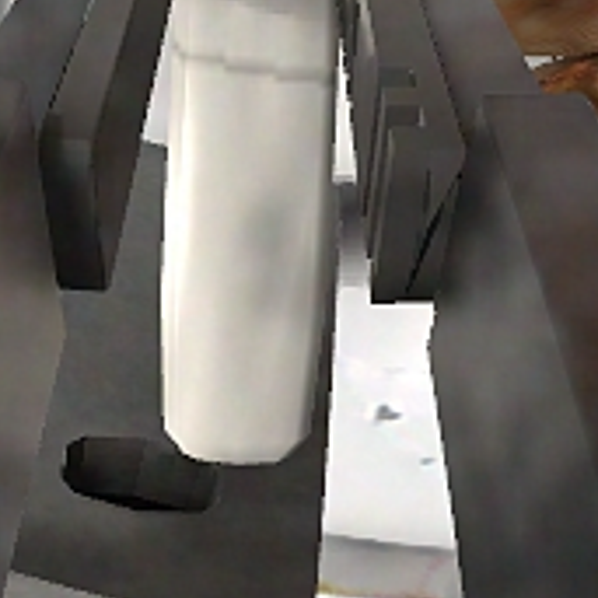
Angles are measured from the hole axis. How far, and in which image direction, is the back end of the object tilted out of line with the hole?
11.3° to the left
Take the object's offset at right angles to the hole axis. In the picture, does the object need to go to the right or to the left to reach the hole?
It needs to go to the left.
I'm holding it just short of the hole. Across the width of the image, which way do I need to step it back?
To the left.
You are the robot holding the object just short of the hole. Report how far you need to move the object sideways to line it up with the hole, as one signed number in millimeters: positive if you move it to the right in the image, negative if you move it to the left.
-11.5 mm
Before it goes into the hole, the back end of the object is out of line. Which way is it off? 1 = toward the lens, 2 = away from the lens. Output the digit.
2
